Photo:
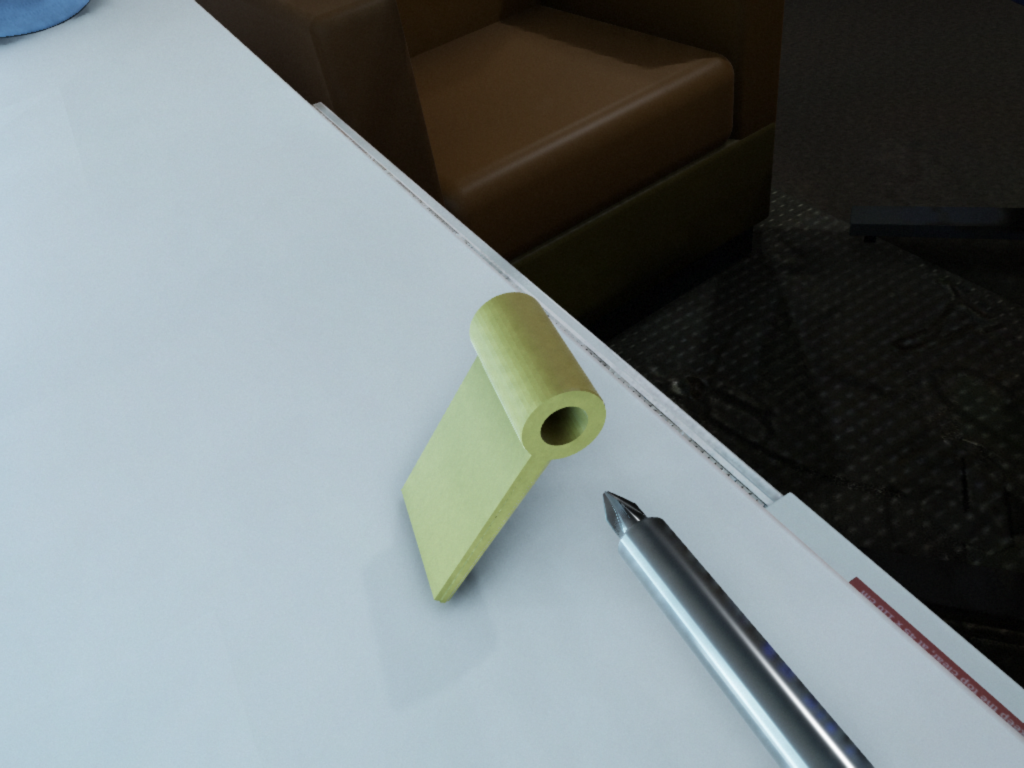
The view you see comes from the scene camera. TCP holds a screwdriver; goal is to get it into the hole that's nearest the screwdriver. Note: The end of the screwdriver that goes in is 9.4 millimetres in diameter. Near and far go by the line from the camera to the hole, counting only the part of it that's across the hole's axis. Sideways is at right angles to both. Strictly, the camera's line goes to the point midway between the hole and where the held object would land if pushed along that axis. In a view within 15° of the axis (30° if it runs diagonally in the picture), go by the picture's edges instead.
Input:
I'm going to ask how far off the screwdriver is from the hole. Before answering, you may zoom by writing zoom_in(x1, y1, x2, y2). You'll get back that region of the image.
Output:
zoom_in(480, 370, 830, 720)
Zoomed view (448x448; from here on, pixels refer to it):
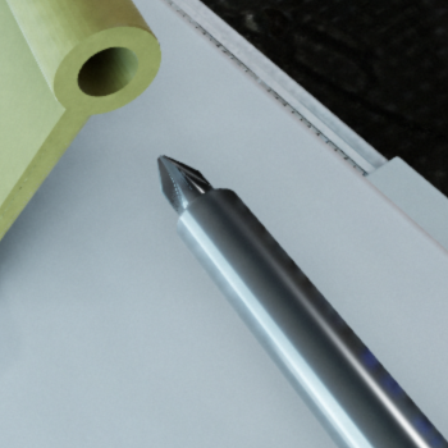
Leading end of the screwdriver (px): (160, 157)
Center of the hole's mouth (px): (108, 72)
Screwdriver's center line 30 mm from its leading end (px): (296, 326)
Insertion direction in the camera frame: [-0.32, -0.61, 0.72]
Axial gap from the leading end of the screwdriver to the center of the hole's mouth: 19 mm
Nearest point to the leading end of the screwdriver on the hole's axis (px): (159, 161)
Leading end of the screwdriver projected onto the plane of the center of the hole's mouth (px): (109, 67)
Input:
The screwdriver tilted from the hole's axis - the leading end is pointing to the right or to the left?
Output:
Left
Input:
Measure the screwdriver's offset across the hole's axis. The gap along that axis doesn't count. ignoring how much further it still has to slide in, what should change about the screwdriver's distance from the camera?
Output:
make it farther
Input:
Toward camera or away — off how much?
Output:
1 mm toward the camera.
